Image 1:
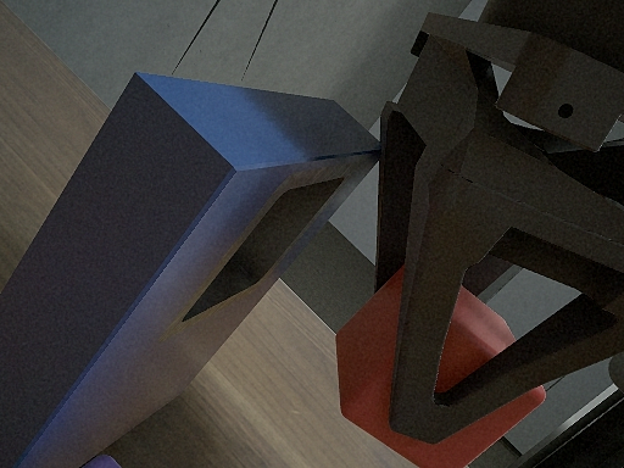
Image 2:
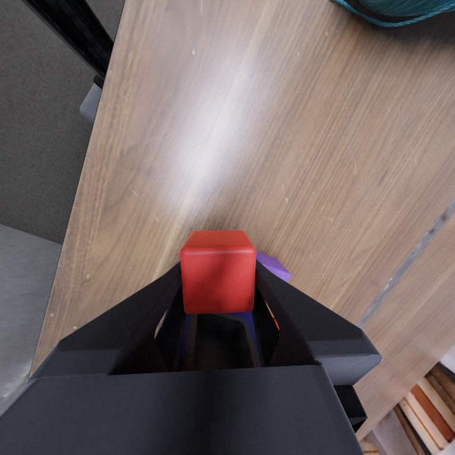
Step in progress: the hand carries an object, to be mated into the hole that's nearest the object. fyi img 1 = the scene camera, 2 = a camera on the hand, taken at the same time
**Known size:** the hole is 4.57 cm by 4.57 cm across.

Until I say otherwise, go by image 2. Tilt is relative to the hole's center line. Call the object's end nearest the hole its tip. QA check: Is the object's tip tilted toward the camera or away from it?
The tip is tilted 9° away from the camera.

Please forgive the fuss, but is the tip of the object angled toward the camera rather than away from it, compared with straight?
No

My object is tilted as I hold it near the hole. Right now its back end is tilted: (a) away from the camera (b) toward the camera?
b

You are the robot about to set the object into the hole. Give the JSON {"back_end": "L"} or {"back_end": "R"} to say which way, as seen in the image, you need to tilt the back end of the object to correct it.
{"back_end": "R"}

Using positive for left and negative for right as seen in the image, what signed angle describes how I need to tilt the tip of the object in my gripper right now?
23°

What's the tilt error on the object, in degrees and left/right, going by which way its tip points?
23° right

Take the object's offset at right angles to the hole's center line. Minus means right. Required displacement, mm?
-19.3 mm

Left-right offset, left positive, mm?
19.3 mm

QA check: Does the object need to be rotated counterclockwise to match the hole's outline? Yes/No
Yes
